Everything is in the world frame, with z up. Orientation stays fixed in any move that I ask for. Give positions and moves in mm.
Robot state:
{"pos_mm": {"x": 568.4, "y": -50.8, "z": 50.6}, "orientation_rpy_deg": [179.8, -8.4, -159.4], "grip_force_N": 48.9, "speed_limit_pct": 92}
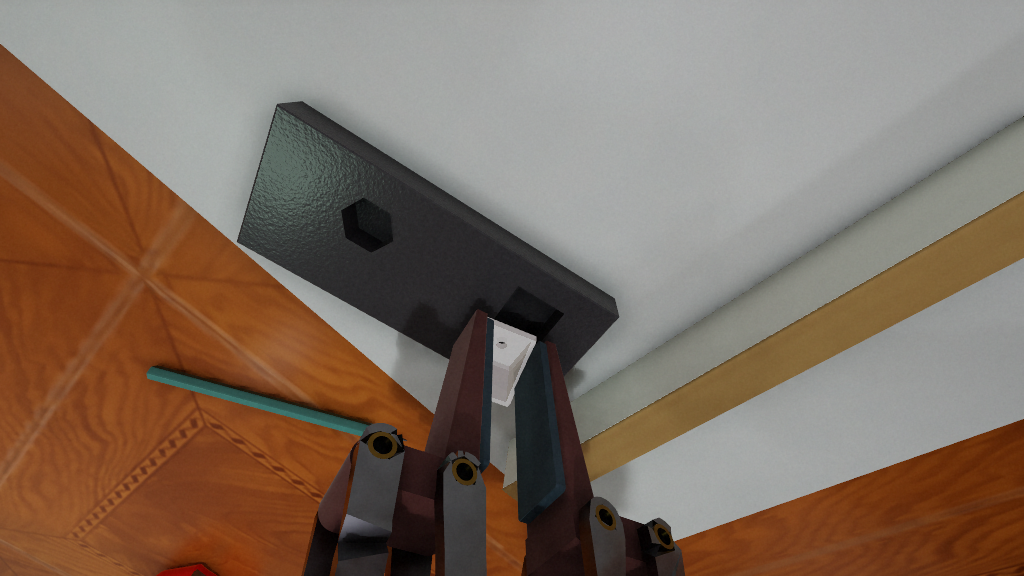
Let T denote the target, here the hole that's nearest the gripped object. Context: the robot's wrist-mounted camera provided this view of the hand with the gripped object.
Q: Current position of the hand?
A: {"x": 568.4, "y": -50.8, "z": 50.6}
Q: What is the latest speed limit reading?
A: 92%
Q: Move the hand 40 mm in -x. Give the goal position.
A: {"x": 528.4, "y": -50.8, "z": 50.6}
